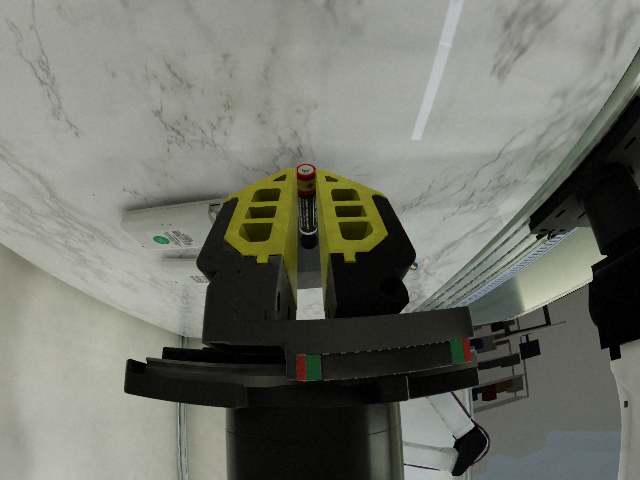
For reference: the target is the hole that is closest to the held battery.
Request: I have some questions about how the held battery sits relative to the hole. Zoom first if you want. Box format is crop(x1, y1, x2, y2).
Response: crop(240, 180, 350, 290)
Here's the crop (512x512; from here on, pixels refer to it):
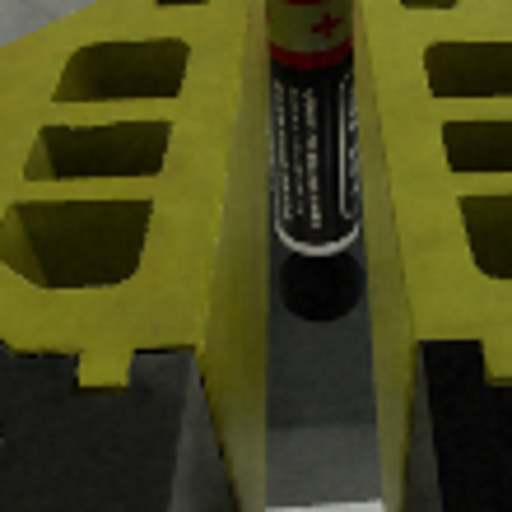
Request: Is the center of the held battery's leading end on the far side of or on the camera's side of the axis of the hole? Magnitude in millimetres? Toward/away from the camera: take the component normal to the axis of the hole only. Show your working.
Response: Leading end at (318,227), hole at (320,282)
Gap along the axis ≈ 18.8 mm
Pushed straight in, it lands at (323,295)
Its miss has a component of 12.6 px towards the camera
Scale that way ≈ 6.56 px/mm
Offset = 12.6 / 6.56 = 1.9 mm
Final answer: 1.9 mm to the camera's side
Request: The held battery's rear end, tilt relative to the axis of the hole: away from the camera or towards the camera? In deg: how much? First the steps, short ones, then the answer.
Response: If it were straight, the held battery would be seen about 29° from end-on
It's seen about 39° from end-on
Its rear end leans 39 - 29 = 10° away from the camera, so its leading end points towards the camera
Final answer: 10° away
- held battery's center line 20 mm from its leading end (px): (313,115)
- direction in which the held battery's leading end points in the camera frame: [0.00, 0.60, 0.80]
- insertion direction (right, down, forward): [0.00, 0.45, 0.89]
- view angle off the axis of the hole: 27°
